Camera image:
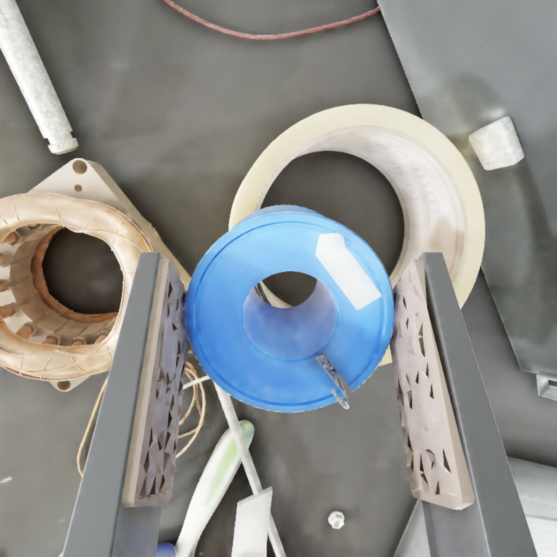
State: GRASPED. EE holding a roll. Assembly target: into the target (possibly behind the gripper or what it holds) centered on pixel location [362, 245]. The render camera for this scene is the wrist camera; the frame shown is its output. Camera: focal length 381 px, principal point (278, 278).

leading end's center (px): (284, 277)
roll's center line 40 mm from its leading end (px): (289, 313)
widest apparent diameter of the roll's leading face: 142 px
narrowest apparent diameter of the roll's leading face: 138 px
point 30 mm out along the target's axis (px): (397, 258)
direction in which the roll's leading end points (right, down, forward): [-0.01, -0.22, 0.97]
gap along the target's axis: 5.4 mm
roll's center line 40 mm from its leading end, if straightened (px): (307, 309)
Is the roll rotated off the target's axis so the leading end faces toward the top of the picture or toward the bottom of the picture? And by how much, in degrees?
up, 1°
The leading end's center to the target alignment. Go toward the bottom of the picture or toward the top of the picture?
up
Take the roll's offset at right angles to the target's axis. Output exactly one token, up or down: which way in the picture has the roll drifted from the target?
down
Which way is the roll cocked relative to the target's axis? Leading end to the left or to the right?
right
